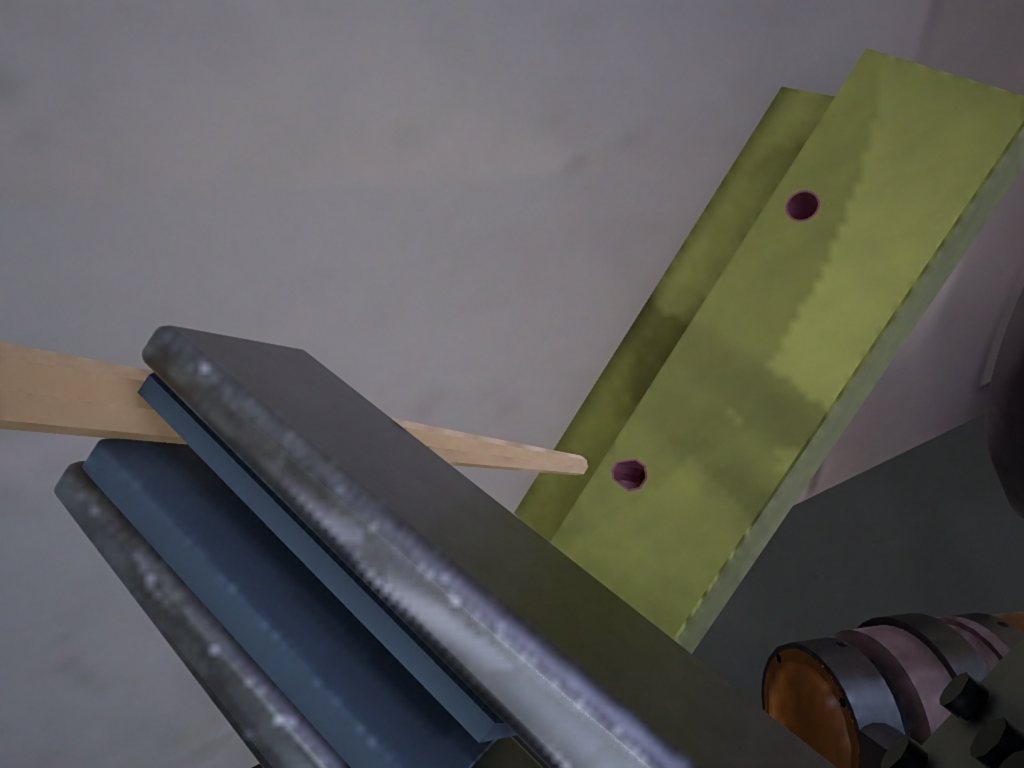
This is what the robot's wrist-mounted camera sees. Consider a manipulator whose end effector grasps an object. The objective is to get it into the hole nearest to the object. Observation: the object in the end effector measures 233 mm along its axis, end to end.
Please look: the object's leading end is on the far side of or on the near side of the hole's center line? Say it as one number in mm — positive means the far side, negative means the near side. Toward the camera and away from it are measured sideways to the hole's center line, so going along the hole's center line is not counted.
5.0
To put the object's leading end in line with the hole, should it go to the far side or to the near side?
near side
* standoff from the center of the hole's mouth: 20.4 mm
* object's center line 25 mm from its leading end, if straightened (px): [525, 453]
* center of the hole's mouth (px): [629, 473]
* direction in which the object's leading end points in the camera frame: [0.43, 0.14, 0.89]
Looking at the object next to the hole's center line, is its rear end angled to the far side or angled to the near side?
near side
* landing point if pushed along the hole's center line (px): [611, 471]
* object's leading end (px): [577, 464]
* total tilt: 4.5 degrees
